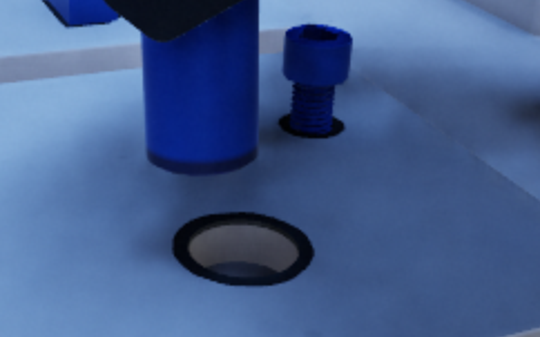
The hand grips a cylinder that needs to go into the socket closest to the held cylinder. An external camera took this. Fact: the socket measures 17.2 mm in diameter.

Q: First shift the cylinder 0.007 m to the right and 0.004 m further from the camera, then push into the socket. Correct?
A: No. Swing the cylinder's upper end 3° to the right and 4° nearer to the camera, pivoting on its bottom. Then make that move, and slide it straight in.

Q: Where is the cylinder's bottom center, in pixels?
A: [202, 155]

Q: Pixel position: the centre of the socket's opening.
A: [243, 247]

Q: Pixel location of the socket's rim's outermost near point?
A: [243, 277]

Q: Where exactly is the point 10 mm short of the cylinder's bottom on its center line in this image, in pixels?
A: [200, 89]

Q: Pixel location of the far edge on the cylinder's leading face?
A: [204, 135]

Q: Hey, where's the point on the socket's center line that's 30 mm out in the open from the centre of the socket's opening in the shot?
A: [254, 65]

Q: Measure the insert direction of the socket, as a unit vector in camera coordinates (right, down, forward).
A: [-0.05, 0.89, 0.45]

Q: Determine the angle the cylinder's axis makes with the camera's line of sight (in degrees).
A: 68

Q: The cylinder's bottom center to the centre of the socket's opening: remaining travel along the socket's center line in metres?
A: 0.017 m

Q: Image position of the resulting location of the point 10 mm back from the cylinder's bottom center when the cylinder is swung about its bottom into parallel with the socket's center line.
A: [204, 91]

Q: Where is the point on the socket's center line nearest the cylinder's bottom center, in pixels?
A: [249, 146]

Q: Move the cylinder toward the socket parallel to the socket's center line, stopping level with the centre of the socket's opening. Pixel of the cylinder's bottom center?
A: [198, 258]
